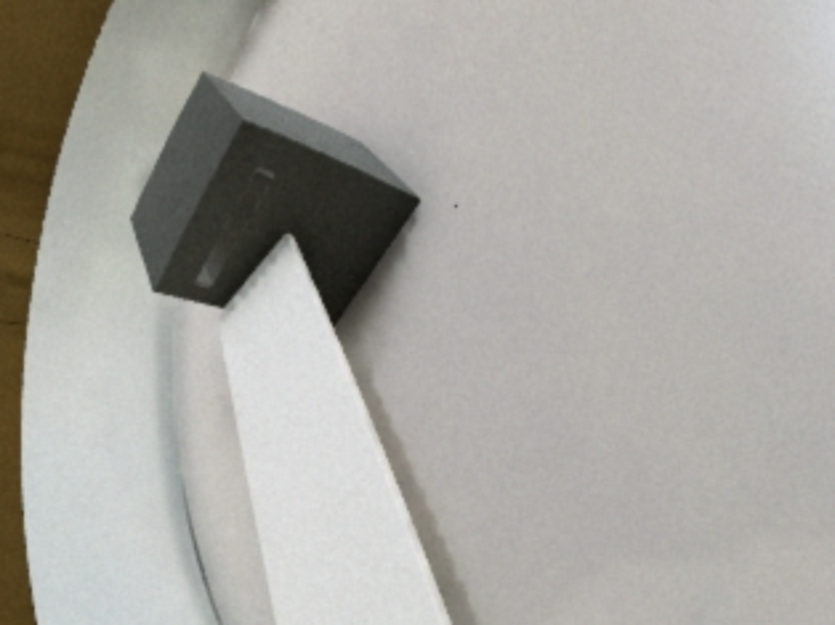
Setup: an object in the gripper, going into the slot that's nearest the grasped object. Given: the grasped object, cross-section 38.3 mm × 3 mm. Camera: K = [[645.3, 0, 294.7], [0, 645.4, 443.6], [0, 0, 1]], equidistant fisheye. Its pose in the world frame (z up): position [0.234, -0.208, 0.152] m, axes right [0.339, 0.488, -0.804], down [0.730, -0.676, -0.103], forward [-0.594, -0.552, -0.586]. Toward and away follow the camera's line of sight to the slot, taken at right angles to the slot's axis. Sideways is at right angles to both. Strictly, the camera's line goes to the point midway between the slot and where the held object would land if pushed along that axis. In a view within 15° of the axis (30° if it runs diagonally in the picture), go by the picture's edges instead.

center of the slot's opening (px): [232, 230]
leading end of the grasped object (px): [254, 276]
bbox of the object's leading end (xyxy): [217, 232, 293, 319]
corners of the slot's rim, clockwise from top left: [255, 171], [272, 177], [212, 284], [196, 280]
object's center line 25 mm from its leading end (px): [265, 317]
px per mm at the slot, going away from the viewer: 2.6
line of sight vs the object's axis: 31°
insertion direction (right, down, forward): [-0.34, -0.73, 0.59]
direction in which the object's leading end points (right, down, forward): [-0.19, -0.69, 0.70]
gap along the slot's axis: 1.2 mm
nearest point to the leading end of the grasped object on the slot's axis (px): [233, 232]
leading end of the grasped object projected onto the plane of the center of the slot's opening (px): [252, 274]

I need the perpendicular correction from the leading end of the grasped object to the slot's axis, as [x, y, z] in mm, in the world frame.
[0.0, 13.1, 14.6]

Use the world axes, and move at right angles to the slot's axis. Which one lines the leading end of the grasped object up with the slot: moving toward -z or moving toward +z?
+z

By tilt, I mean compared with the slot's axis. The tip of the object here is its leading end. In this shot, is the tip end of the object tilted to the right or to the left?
It's tilted to the right.

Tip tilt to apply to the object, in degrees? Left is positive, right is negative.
+6°

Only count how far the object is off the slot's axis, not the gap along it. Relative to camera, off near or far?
Far

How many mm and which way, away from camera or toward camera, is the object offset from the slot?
19.6 mm away from the camera.

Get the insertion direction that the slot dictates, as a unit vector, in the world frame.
[-1.00, 0.00, 0.00]

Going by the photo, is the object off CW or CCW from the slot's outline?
It's off 10° CW.

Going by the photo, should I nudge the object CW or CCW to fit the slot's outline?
Nudge it 10° CCW.

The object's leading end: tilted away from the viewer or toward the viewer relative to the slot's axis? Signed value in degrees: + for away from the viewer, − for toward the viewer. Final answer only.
9

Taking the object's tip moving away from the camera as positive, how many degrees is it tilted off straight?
9°
